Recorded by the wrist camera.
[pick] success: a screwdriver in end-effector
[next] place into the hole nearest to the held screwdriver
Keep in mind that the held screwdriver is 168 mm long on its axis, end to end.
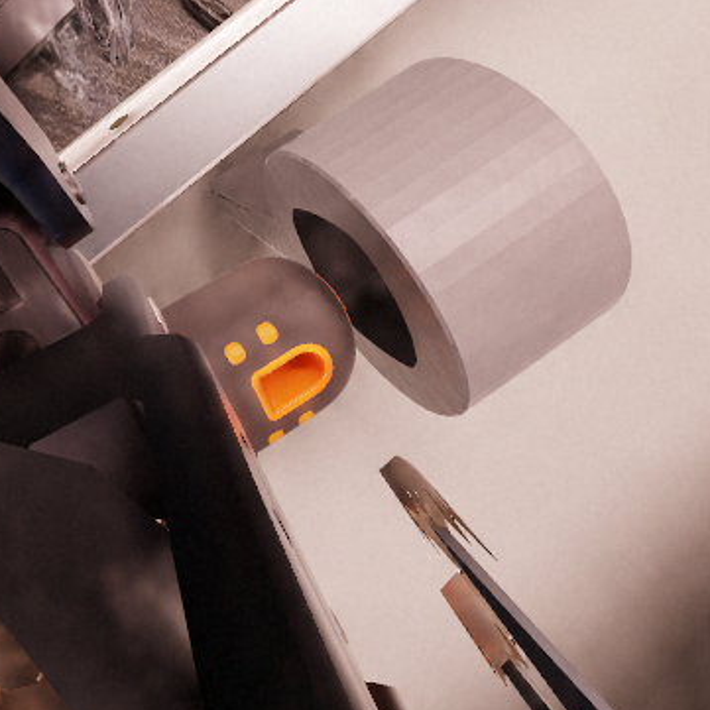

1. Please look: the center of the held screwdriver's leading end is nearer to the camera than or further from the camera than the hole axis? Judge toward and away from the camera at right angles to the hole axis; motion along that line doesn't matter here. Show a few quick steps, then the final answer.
Leading end at (332, 300), hole at (349, 285)
Gap along the axis ≈ 3.8 mm
Pushed straight in, it lands at (348, 290)
Its miss has a component of 4.3 px further from the camera
Scale that way ≈ 1.4 px/mm
Offset = 4.3 / 1.4 = 3.1 mm
Answer: Further
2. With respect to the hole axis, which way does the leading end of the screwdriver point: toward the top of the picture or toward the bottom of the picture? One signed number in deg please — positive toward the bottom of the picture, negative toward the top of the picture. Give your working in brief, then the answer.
Leading end at (332, 300)
20 mm back along its center line: (249, 353)
If it were straight, that would be at (249, 356)
The difference has a component of 2.0 px toward the top of the picture
At about 5.25 px/mm, that's 2.0 / 5.25 = 0.4 mm
Its rear end leans asin(0.4 / 20) = 1° that way, so its leading end points toward the bottom of the picture
Answer: 1
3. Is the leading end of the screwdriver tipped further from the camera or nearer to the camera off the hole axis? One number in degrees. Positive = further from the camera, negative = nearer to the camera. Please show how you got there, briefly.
If it were straight, the screwdriver would be seen about 76° from end-on
It's seen about 69° from end-on
Its rear end leans 76 - 69 = 7° nearer to the camera, so its leading end points further from the camera
Answer: 7
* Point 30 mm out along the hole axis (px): (221, 370)
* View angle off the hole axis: 74 deg
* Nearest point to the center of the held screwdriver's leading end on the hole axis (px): (333, 295)
